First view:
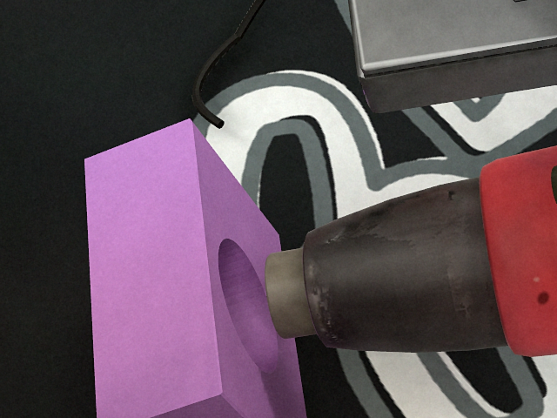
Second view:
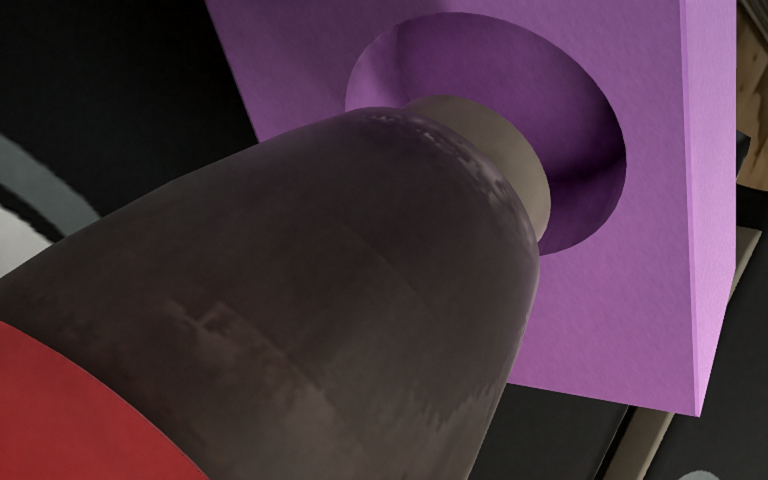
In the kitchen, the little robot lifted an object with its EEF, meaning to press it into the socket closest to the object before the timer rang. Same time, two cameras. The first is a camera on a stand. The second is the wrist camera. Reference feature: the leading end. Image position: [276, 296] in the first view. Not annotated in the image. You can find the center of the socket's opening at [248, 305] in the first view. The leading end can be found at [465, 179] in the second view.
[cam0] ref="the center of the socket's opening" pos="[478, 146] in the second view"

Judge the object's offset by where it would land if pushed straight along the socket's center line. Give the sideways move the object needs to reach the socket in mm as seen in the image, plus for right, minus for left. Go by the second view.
-0.9 mm
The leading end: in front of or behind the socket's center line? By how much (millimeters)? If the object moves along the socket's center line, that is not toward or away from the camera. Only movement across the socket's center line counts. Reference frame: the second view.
2.9 mm in front
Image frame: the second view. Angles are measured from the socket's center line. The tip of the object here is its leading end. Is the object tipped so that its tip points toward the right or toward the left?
Its tip points toward the right.
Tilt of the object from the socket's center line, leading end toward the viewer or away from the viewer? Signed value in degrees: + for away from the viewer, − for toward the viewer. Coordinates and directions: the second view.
+1
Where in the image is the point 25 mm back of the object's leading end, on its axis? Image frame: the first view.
[342, 285]
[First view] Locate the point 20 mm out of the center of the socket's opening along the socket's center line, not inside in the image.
[298, 288]
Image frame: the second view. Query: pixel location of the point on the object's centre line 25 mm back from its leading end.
[384, 261]
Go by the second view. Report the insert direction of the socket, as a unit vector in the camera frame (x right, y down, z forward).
[0.41, -0.64, 0.65]
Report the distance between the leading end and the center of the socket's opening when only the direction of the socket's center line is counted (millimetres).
11.9
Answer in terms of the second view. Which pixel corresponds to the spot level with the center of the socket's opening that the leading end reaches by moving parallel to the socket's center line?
[488, 138]
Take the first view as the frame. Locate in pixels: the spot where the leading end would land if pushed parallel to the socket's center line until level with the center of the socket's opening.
[246, 306]
